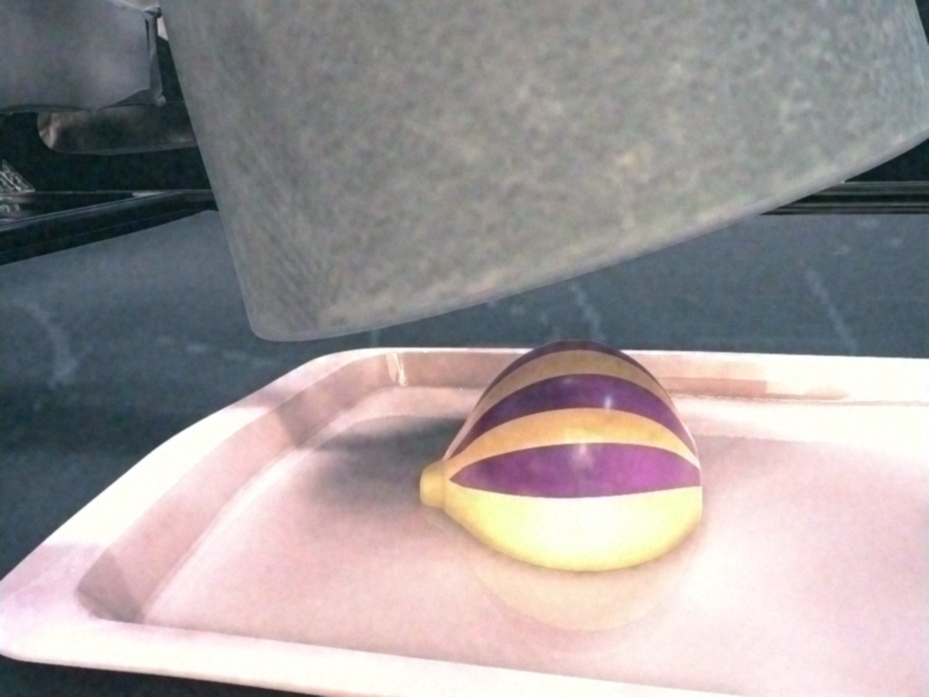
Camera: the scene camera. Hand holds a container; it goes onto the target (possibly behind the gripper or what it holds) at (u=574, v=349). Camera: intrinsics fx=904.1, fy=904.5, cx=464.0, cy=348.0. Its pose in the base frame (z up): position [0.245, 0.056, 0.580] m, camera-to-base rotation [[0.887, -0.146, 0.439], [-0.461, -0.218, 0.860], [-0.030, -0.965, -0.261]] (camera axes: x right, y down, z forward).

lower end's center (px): (578, 221)
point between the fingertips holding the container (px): (265, 101)
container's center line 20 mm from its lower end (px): (547, 115)
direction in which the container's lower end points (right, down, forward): [0.31, 0.93, 0.20]
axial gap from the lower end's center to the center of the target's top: 22 mm
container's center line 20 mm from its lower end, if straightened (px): (578, 109)
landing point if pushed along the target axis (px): (577, 334)
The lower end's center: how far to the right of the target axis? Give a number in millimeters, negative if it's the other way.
+1
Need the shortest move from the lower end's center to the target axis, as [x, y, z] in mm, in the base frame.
[-6.5, -8.6, 0.0]
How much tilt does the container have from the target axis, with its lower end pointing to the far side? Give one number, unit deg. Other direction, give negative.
-1
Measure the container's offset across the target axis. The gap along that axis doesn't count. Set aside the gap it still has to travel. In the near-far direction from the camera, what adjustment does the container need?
Move it nearer the camera.
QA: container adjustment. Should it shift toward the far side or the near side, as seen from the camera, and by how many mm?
Near side, 11 mm
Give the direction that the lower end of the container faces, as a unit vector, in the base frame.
[0.22, -0.17, -0.96]
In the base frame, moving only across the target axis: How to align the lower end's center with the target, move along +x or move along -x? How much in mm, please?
-x, 7 mm
